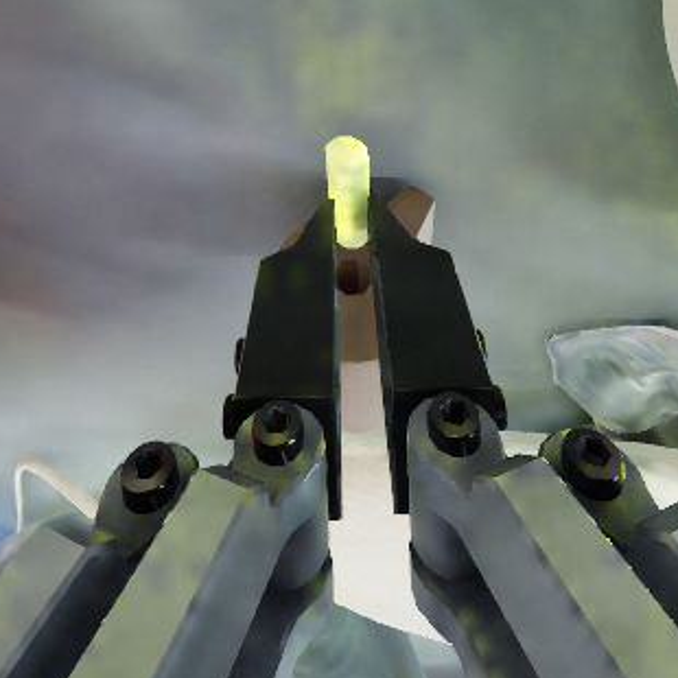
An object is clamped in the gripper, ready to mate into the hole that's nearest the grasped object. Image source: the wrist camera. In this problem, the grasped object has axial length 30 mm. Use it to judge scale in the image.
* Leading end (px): (351, 236)
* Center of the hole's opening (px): (352, 276)
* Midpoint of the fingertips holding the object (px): (350, 194)
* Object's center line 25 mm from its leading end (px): (348, 161)
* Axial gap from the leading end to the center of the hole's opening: 19 mm
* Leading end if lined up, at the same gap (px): (350, 230)
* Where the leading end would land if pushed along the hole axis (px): (353, 282)
